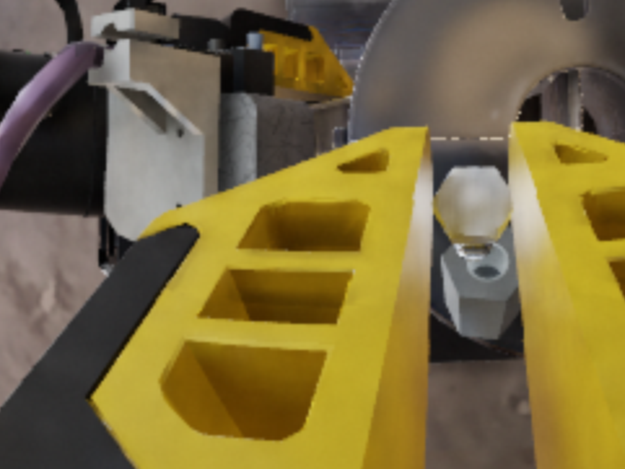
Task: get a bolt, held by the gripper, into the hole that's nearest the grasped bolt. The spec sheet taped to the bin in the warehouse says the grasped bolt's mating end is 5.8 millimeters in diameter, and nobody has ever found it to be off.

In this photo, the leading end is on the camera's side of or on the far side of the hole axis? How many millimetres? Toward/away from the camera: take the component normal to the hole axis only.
camera's side, 2.4 mm

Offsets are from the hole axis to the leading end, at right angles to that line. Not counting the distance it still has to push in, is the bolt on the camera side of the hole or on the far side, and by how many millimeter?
On the camera side, 2.4 mm.

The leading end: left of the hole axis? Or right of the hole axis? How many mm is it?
left, 2.6 mm

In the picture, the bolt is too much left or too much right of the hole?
Too much left

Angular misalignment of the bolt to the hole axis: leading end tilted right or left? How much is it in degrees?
0 deg
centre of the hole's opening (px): (487, 261)
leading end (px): (473, 245)
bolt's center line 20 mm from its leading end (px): (474, 209)
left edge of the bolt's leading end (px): (455, 243)
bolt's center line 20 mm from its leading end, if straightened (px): (474, 201)
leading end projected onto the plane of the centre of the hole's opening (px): (472, 273)
